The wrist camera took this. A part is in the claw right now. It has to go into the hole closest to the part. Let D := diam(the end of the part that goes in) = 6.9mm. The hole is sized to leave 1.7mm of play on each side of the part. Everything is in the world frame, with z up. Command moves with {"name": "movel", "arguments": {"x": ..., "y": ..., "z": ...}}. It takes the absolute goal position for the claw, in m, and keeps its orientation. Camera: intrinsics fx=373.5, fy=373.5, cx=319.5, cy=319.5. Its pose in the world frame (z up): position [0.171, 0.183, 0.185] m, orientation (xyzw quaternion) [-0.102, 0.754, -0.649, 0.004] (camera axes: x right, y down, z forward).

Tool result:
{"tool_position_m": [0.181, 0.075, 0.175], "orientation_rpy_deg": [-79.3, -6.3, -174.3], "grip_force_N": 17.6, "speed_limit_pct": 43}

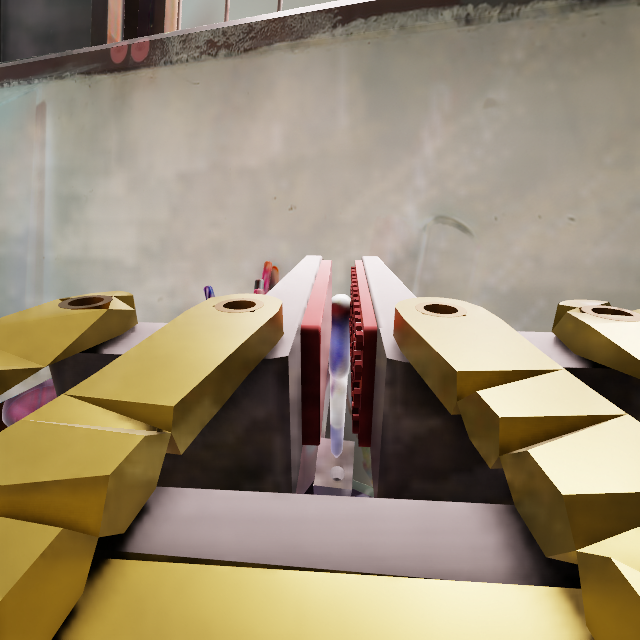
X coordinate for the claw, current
0.181 m

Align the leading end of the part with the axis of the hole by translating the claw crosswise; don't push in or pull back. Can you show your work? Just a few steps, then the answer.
Now at [0.181, 0.075, 0.175]
Move by [-0.001, -0.003, 0.002]
x: 0.181 - 0.001 = 0.180
y: 0.075 - 0.003 = 0.072
z: 0.175 + 0.002 = 0.177
=> {"name": "movel", "arguments": {"x": 0.180, "y": 0.072, "z": 0.177}}

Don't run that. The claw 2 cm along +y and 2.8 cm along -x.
{"name": "movel", "arguments": {"x": 0.153, "y": 0.095, "z": 0.175}}
